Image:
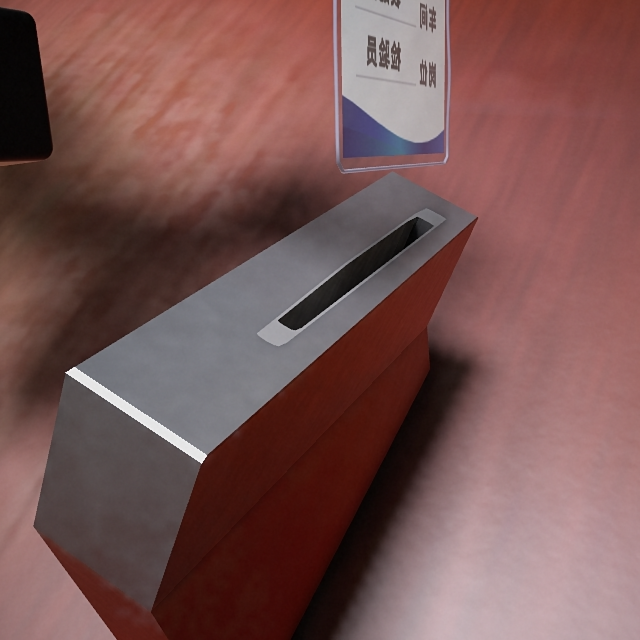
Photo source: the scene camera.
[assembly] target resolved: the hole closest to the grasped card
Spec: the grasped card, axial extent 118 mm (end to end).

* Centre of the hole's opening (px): [364, 265]
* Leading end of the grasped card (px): [400, 168]
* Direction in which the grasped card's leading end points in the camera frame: [0.02, 0.98, 0.18]
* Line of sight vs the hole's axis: 61°
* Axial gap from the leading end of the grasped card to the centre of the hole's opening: 0.026 m
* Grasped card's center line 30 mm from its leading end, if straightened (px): [453, 40]
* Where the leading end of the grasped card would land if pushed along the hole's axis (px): [361, 264]
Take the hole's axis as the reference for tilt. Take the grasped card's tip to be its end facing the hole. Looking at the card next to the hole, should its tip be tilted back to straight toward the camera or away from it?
Its tip should be tilted back away from the camera.
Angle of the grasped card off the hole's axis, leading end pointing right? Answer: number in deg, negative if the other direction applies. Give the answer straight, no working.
23
